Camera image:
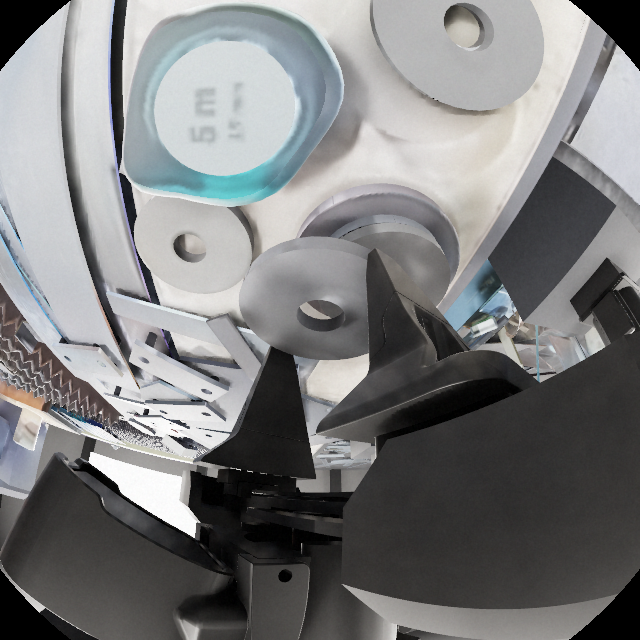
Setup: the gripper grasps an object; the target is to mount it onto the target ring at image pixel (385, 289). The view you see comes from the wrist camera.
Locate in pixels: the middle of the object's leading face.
(322, 304)
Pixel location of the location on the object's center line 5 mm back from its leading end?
(321, 312)
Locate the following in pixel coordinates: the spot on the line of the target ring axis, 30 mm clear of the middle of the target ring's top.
(394, 335)
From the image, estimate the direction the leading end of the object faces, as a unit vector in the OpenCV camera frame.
[0.08, -0.77, 0.63]
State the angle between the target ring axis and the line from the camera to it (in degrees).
46.2°
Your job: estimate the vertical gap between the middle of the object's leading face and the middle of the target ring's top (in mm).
18.3 mm
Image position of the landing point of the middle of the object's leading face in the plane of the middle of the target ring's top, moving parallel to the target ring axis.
(321, 277)
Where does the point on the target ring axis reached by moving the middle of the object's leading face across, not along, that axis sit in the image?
(390, 315)
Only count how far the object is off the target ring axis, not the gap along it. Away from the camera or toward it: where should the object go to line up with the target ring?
Away from it
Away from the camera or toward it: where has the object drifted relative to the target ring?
Toward it
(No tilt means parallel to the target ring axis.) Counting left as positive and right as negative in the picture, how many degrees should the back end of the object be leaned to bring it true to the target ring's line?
-4.8°
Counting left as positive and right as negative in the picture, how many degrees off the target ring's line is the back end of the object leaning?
4.8°
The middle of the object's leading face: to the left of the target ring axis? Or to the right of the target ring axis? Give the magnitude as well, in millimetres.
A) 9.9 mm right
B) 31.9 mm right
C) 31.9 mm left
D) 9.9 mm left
C
